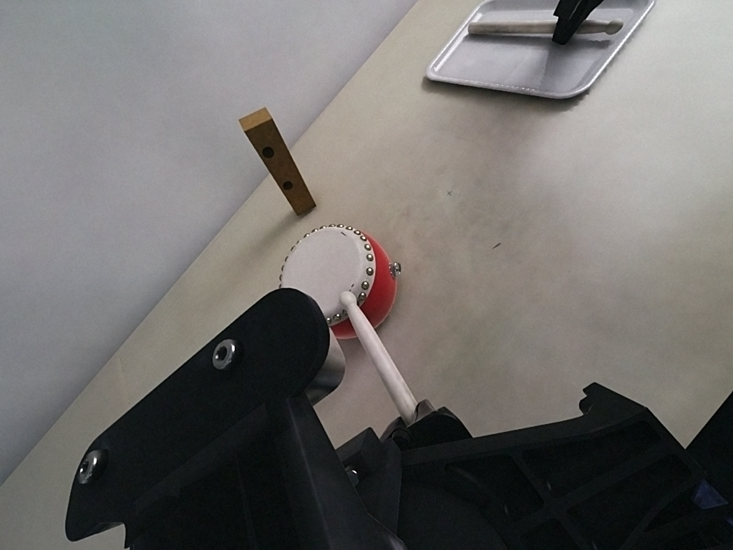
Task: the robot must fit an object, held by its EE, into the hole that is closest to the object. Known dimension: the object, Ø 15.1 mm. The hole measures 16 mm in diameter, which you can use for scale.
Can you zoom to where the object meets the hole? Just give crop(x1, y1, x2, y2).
crop(230, 110, 480, 360)
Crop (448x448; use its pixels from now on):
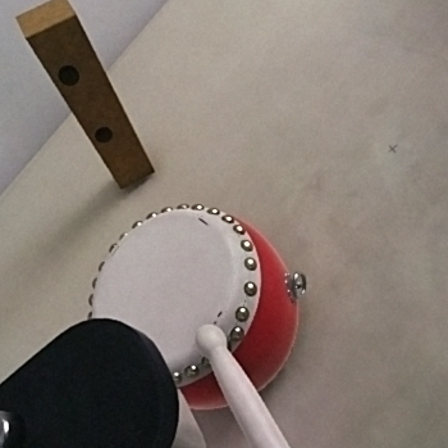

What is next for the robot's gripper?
It's lined up and straight, so push it straight in.

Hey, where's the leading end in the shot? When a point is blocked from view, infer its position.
(202,327)

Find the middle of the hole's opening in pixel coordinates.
(68,75)

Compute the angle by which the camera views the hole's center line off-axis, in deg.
28.3 degrees

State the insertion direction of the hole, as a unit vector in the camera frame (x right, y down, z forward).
[-0.46, -0.75, 0.48]

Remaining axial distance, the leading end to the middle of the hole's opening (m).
0.2561 m

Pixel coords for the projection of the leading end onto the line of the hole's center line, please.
(202,327)

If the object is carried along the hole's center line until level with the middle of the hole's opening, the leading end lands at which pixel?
(68,75)
